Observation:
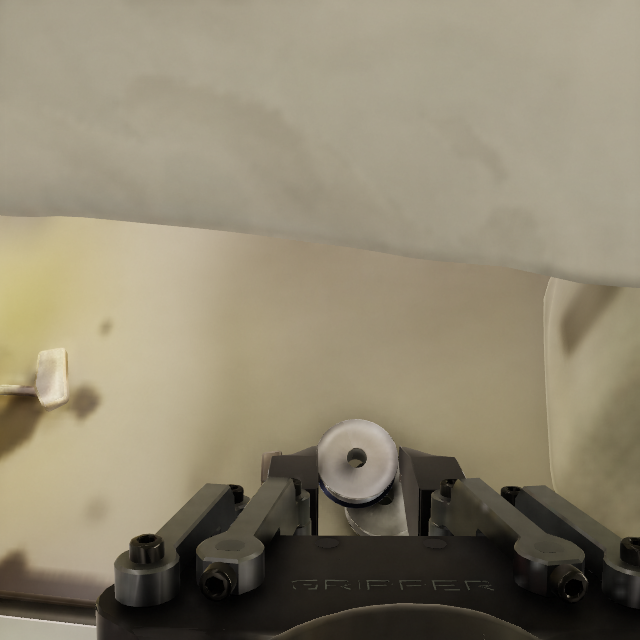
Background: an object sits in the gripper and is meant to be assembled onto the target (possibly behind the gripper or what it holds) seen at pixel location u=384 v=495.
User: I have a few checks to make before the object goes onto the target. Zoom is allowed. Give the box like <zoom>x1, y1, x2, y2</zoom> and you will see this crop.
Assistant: <zoom>220, 360, 470, 610</zoom>
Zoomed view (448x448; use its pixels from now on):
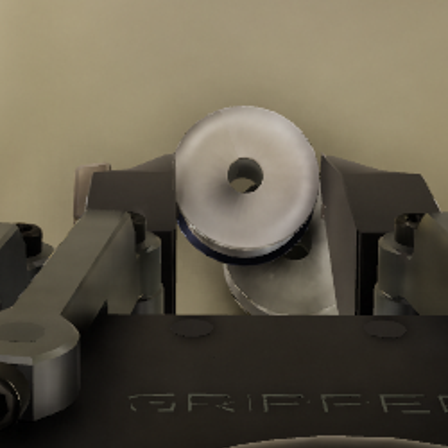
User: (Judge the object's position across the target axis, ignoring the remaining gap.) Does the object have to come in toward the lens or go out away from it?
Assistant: in
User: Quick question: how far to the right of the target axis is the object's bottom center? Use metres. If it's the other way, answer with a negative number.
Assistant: -0.0092
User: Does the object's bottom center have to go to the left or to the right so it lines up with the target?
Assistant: right
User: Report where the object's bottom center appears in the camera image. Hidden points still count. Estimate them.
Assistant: (242, 195)
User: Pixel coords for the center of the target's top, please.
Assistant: (294, 242)
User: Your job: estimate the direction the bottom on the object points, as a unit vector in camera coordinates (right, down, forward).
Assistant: [0.00, 0.50, 0.86]
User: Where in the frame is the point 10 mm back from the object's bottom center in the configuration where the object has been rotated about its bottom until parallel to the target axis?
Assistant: (242, 175)
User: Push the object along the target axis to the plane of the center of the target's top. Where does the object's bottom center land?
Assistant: (242, 198)
